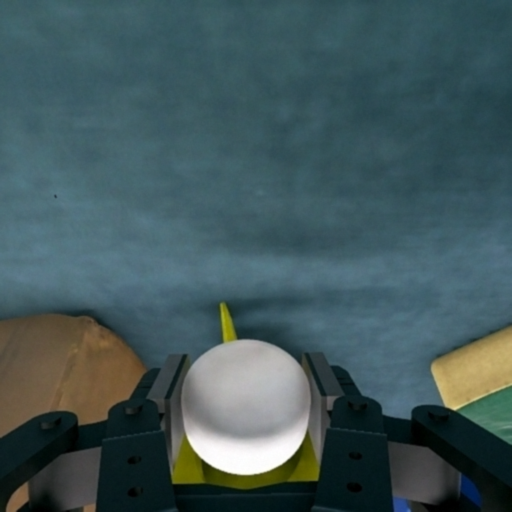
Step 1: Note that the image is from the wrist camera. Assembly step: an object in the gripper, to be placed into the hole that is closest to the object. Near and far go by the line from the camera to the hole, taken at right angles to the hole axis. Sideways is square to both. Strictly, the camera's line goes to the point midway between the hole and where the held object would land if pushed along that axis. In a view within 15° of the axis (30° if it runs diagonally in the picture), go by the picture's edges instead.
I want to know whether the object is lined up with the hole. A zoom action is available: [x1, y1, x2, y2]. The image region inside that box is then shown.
[180, 232, 460, 512]
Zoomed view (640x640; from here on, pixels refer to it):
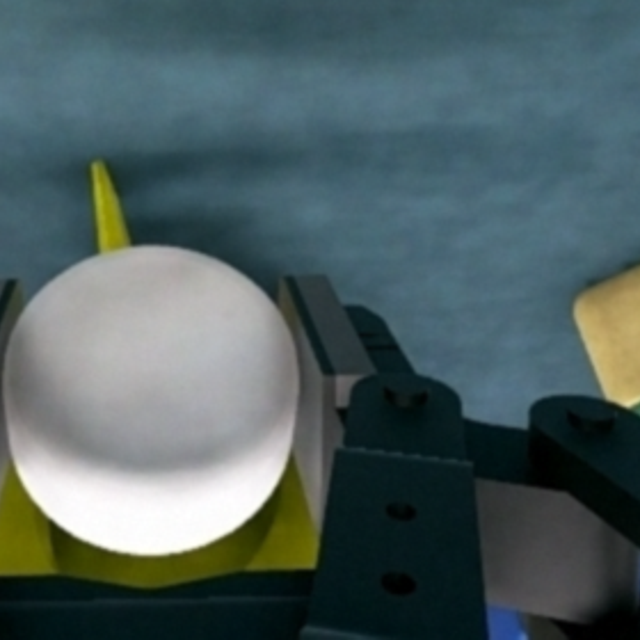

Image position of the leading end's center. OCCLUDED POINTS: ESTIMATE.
(151, 411)

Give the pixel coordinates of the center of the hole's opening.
(155, 475)

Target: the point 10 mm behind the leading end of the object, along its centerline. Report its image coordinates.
(151, 371)

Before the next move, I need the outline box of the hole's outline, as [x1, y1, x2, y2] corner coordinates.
[32, 359, 282, 615]

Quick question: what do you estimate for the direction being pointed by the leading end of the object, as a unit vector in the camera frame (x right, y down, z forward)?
[-0.02, 0.78, 0.62]

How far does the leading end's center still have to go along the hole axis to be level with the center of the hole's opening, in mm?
25 mm

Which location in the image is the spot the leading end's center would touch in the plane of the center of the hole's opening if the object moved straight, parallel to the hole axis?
(186, 485)

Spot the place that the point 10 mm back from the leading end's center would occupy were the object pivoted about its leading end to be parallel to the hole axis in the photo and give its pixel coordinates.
(134, 377)

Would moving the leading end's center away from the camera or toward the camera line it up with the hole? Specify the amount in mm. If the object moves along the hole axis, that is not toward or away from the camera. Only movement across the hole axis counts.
4 mm away

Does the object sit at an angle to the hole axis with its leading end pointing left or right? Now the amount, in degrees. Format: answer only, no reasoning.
14 deg left

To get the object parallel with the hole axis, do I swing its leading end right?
yes
